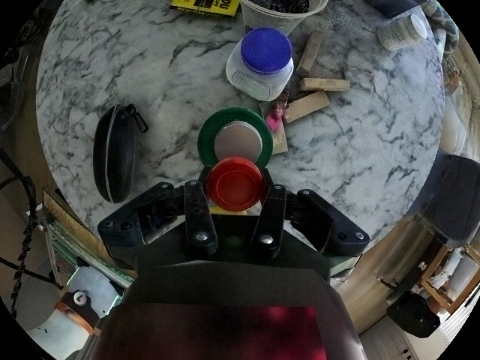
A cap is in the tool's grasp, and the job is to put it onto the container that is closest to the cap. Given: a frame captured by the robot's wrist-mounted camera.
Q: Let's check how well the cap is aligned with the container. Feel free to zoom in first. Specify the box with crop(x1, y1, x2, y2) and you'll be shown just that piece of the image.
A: crop(130, 80, 320, 270)
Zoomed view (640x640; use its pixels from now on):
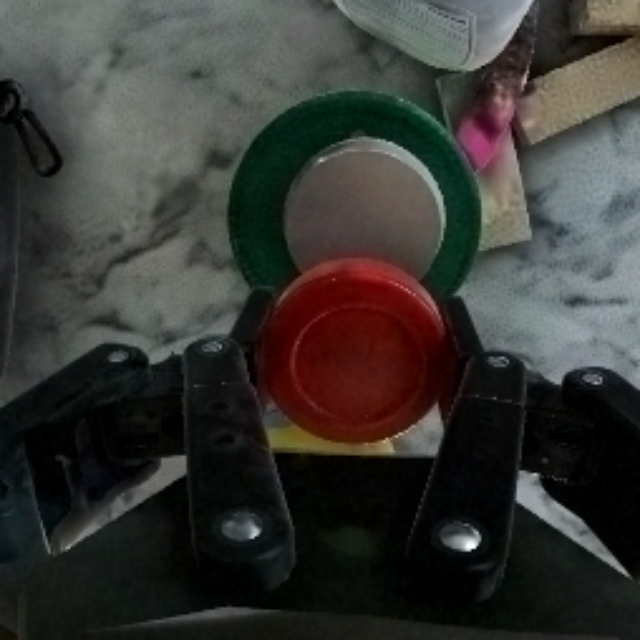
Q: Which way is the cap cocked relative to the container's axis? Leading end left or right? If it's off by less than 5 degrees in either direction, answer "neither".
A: neither
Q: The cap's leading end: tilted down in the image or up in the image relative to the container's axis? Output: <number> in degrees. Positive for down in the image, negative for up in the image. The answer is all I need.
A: -5
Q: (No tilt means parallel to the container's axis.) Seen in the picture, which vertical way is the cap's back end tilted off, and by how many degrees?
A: Down, 5°
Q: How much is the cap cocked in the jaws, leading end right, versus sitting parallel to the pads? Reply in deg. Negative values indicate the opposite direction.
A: 1
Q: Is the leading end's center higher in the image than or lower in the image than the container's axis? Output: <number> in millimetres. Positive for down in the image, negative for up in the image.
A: 27
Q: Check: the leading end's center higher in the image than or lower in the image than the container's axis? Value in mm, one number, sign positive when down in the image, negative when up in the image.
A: 27
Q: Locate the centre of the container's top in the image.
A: (363, 228)
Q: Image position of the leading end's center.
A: (355, 342)
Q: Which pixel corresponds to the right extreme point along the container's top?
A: (442, 229)
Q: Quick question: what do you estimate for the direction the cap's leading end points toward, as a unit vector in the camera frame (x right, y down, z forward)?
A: [0.00, -0.39, 0.92]
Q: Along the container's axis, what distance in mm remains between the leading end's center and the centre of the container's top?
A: Can't tell exactly from nearly end-on: about 1 to 17 mm. A side view would help.
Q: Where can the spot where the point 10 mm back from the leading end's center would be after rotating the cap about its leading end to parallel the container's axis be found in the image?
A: (354, 356)
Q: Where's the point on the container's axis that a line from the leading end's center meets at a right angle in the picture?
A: (362, 234)
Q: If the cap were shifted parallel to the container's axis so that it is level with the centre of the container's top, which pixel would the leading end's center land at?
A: (356, 331)
